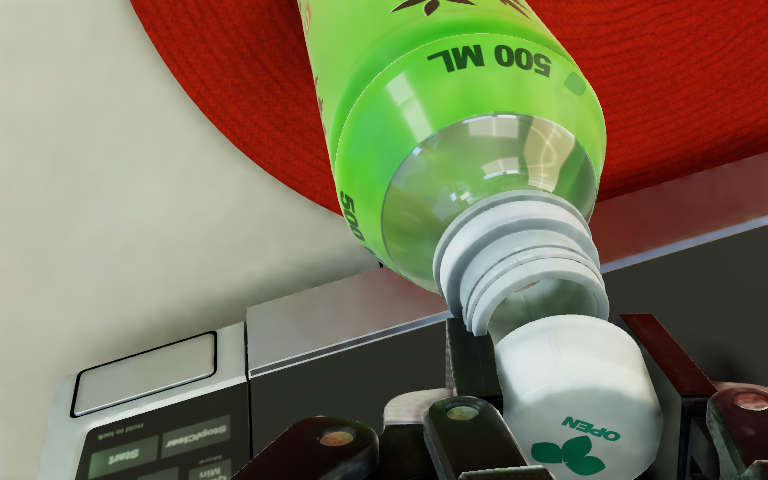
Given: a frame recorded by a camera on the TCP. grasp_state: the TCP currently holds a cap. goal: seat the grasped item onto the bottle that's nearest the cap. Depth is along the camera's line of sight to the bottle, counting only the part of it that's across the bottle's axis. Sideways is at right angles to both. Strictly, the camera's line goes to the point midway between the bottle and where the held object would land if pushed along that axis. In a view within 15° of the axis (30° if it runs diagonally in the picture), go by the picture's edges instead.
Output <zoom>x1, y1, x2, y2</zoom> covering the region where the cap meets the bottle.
<zoom>410, 150, 740, 480</zoom>
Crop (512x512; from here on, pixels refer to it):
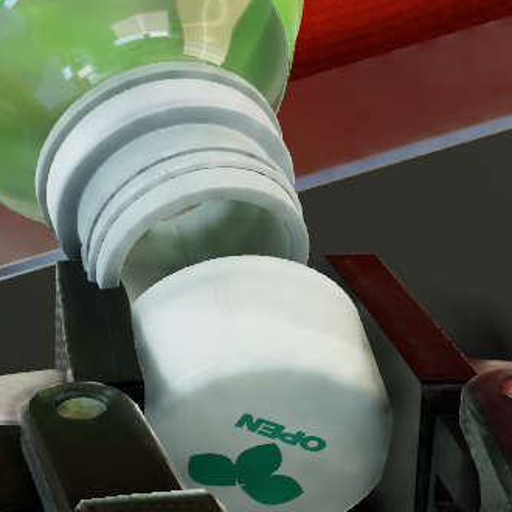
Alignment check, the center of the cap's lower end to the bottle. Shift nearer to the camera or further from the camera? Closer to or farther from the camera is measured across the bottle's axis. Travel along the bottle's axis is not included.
Nearer
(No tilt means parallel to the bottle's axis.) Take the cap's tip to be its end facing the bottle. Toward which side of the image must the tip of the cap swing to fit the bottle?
Left
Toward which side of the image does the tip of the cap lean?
Right
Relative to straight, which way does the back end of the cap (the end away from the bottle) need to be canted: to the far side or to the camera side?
Far side
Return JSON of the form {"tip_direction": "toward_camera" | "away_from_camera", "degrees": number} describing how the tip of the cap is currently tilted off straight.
{"tip_direction": "away_from_camera", "degrees": 4}
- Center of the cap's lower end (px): (233, 346)
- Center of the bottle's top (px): (206, 271)
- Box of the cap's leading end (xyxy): [107, 249, 360, 433]
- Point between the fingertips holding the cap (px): (213, 329)
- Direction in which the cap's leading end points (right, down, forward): [0.00, -0.58, 0.82]
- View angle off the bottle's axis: 46°
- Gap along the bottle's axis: 5.1 mm
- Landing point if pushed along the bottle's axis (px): (220, 317)
